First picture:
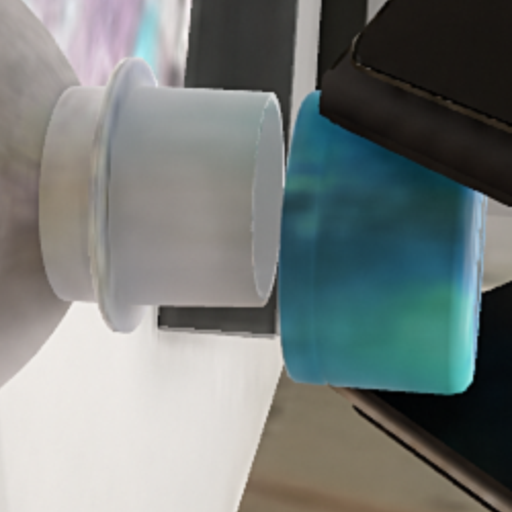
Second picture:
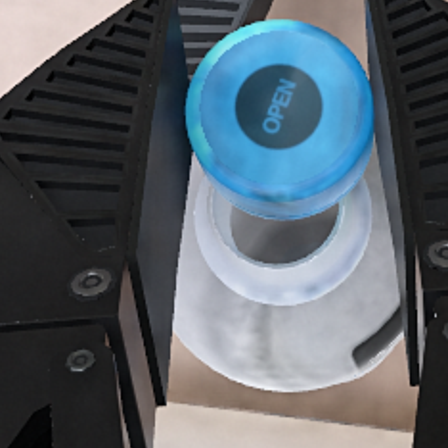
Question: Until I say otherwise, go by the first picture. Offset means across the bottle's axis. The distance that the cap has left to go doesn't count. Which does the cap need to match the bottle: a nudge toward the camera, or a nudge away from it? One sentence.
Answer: It needs a nudge away from the camera.
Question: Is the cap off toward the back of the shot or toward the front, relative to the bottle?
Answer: Toward the front
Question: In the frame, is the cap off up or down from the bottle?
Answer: down
